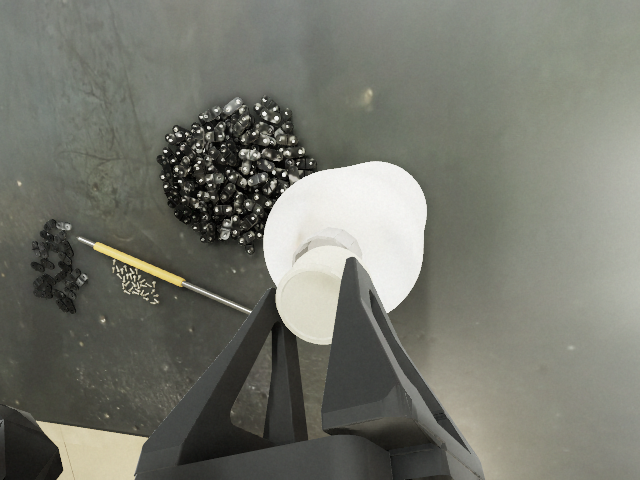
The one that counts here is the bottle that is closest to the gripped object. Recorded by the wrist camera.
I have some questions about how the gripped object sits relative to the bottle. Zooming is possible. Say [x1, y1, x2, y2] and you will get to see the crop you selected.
[270, 210, 440, 380]
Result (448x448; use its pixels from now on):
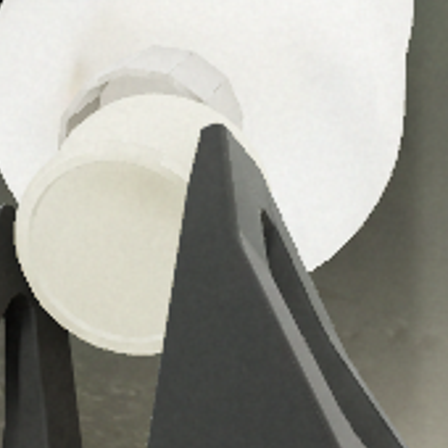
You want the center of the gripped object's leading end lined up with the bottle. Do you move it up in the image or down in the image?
Up
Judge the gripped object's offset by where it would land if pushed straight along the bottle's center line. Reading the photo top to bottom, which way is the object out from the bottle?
Toward the bottom
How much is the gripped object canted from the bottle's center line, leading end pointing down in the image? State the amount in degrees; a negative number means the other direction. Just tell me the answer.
-1
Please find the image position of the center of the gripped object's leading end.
(163, 198)
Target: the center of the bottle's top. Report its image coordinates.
(138, 151)
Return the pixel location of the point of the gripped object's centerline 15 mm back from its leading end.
(139, 229)
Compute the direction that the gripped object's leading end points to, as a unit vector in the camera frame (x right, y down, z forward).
[0.30, -0.23, 0.93]
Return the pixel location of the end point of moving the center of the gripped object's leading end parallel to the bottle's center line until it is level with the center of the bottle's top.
(168, 191)
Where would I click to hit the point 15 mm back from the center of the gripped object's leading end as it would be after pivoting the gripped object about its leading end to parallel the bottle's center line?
(141, 228)
